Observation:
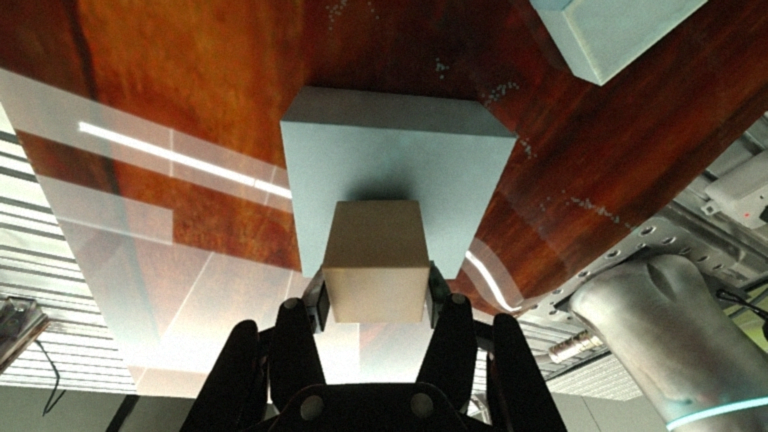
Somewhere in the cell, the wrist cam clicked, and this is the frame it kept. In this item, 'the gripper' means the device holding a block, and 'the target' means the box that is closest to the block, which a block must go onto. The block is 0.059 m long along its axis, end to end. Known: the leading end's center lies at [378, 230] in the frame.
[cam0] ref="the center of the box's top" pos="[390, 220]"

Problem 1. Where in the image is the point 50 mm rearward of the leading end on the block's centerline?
[377, 285]

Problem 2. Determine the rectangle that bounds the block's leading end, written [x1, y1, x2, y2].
[336, 199, 419, 256]

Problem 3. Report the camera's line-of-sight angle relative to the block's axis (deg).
42°

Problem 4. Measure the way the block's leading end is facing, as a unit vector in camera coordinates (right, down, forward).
[0.00, -0.63, 0.78]

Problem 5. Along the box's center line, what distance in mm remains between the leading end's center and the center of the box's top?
8 mm

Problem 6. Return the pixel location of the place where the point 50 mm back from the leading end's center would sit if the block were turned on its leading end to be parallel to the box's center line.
[382, 286]

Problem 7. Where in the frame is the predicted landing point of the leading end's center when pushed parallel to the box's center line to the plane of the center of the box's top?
[378, 222]

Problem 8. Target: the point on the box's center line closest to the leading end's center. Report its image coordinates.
[391, 227]

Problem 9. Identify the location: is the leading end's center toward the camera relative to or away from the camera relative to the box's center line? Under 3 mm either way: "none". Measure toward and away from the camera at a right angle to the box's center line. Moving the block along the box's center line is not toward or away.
none

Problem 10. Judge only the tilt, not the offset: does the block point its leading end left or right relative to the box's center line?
right

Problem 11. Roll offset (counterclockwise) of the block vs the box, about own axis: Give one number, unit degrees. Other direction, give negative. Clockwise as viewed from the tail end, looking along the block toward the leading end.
6

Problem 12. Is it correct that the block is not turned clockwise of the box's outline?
Yes

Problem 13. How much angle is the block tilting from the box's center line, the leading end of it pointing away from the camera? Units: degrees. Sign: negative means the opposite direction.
1

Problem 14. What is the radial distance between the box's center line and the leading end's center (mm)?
10 mm
